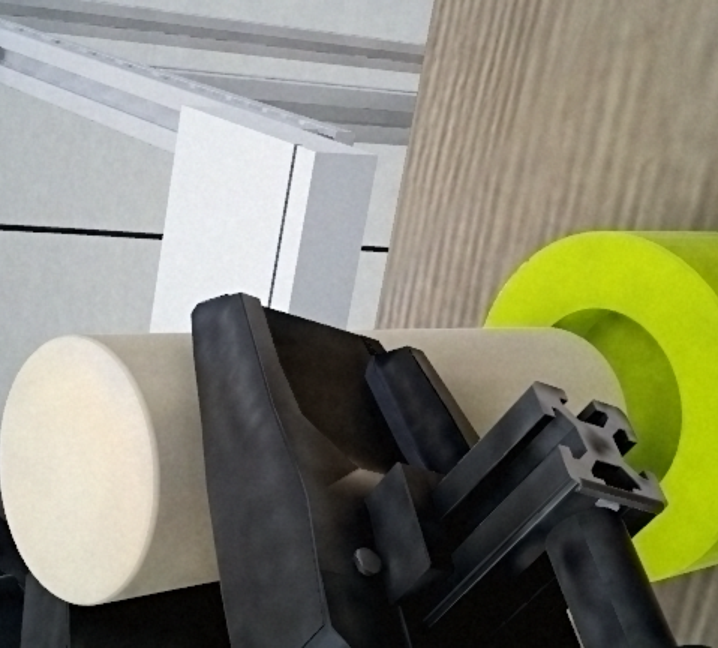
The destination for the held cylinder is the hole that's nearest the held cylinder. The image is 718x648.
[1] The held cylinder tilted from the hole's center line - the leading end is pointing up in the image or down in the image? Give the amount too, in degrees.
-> 1° down

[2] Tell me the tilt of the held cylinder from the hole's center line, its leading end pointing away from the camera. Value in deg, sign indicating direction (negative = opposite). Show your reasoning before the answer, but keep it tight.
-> If it were straight, the held cylinder would be seen about 41° from end-on
It's seen about 35° from end-on
Its back end leans 41 - 35 = 6° towards the camera, so its leading end points away from the camera
Final answer: 6

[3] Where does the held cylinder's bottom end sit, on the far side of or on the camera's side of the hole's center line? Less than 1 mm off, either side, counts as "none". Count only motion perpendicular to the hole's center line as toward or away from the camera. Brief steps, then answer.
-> Leading end at [548, 419], hole at [597, 407]
Gap along the axis ≈ 6.8 mm
Pushed straight in, it lands at [576, 415]
Its miss has a component of 21.9 px away from the camera
Scale that way ≈ 4.91 px/mm
Offset = 21.9 / 4.91 = 4.5 mm
Final answer: far side

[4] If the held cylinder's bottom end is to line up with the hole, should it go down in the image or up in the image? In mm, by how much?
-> 0.8 mm up

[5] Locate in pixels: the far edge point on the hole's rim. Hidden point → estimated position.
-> [523, 417]

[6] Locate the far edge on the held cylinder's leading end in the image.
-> [475, 428]

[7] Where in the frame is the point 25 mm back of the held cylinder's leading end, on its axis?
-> [448, 430]

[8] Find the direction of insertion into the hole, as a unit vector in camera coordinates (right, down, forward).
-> [0.77, -0.04, 0.63]

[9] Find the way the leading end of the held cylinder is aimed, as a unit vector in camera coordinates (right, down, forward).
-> [0.70, -0.01, 0.72]

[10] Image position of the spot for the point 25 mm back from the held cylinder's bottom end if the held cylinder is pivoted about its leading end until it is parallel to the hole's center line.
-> [434, 434]
